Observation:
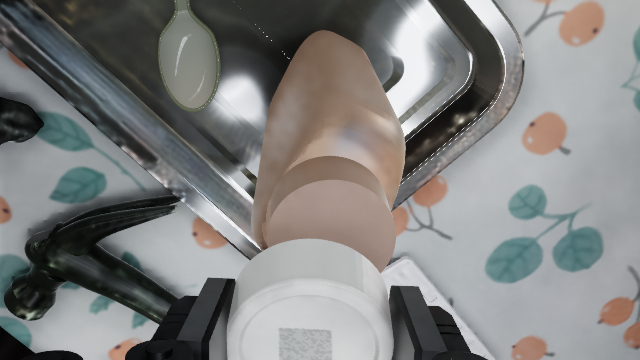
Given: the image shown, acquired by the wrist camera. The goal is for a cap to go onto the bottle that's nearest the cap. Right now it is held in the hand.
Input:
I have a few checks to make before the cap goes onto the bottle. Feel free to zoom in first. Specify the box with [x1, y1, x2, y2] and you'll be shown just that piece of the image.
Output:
[130, 40, 450, 360]
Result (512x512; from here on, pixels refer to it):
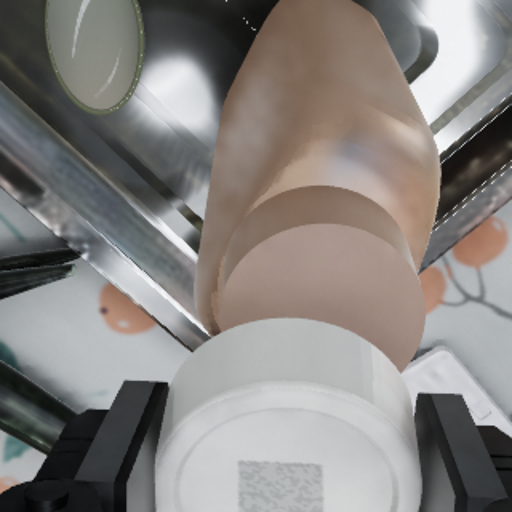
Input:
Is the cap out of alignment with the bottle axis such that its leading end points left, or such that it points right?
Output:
right
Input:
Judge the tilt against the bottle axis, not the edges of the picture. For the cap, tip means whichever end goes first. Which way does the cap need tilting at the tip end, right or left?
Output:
Left
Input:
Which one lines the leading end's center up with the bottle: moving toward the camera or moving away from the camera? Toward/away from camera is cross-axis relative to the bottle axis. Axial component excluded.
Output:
toward
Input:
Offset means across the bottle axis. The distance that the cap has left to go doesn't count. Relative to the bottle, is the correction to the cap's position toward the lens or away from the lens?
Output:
Toward the lens
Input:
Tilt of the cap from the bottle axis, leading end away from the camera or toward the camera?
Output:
toward
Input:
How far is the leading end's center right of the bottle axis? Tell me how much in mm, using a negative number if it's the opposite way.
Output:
-7.0
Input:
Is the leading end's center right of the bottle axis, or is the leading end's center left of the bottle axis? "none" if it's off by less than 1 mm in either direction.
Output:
left
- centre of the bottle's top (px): (322, 319)
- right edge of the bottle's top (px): (427, 312)
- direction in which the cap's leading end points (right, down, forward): [0.00, -0.45, 0.89]
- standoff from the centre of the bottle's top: 16.3 mm
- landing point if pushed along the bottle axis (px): (286, 369)
